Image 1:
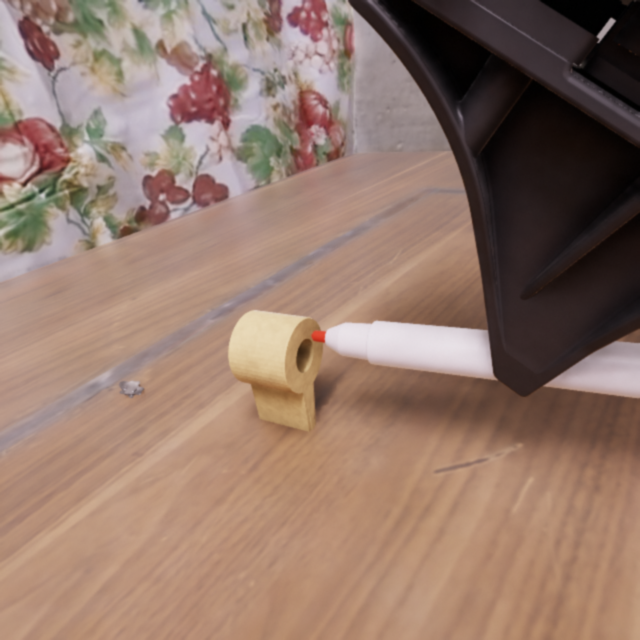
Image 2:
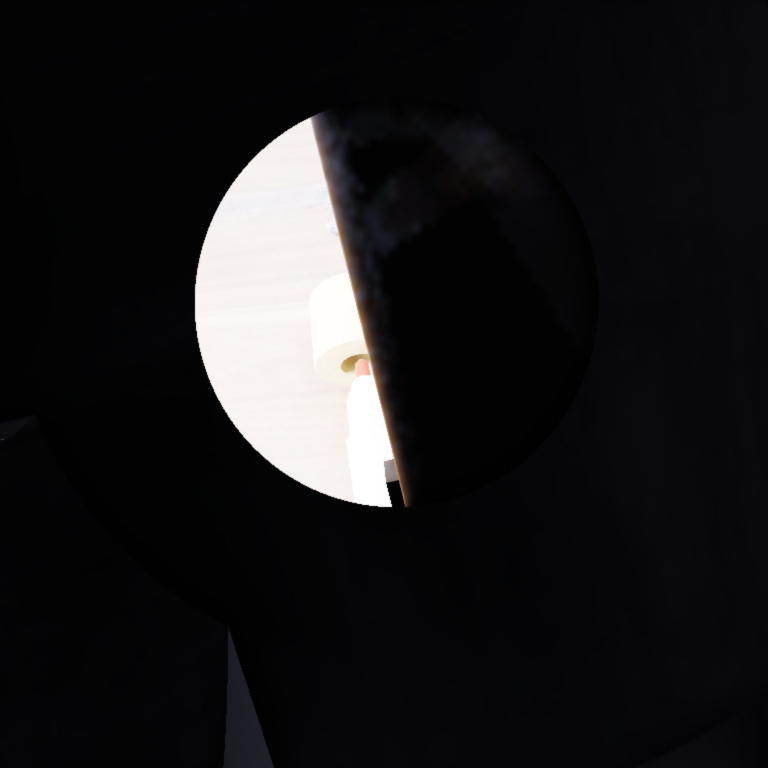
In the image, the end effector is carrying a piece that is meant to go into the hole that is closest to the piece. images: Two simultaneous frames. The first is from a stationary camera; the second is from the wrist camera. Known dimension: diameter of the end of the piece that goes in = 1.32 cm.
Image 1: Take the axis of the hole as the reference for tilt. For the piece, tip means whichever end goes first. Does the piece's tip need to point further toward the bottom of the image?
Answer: No
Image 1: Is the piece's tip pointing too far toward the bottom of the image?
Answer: Yes
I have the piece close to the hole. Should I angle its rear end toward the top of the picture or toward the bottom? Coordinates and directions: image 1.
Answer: Bottom
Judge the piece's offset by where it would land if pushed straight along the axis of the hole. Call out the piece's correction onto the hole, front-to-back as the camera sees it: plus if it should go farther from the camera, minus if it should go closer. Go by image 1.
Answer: +4 mm
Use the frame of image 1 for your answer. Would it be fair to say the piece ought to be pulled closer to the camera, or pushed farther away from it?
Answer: pushed
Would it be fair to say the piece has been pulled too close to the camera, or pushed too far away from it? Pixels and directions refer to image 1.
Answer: pulled
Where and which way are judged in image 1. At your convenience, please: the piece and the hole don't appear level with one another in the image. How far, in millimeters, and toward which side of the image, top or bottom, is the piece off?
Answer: Toward the top, 9 mm
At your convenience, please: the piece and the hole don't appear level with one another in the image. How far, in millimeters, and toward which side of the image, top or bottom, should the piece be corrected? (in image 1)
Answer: Toward the bottom, 9 mm
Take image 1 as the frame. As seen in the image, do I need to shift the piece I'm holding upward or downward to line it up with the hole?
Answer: downward
